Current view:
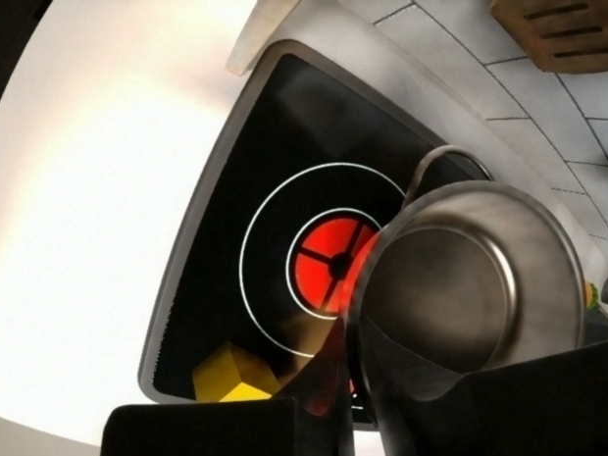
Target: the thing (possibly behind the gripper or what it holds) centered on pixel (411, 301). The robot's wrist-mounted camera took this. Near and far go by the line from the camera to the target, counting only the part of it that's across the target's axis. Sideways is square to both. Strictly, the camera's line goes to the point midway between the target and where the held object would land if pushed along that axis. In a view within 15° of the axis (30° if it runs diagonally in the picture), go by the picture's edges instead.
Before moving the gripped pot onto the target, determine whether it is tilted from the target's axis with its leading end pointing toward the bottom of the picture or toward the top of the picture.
Down

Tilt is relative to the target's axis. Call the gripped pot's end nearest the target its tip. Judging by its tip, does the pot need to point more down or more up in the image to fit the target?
up

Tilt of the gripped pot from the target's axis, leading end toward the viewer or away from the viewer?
Away

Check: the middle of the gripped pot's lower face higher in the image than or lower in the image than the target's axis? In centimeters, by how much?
0.12 cm higher
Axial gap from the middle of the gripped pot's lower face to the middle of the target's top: 3.18 cm
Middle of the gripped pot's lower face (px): (436, 313)
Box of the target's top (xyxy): [149, 48, 553, 427]
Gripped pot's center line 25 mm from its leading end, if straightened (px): (468, 331)
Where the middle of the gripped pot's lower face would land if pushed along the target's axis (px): (403, 295)
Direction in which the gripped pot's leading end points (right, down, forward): [-0.26, -0.05, 0.96]

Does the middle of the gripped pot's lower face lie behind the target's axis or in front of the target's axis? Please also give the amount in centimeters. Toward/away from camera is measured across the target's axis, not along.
0.78 cm in front
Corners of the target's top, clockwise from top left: (285, 48), (553, 247), (467, 427), (149, 390)
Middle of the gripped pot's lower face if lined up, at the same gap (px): (444, 320)
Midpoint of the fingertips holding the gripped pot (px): (350, 323)
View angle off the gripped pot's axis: 28 degrees
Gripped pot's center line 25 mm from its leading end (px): (459, 320)
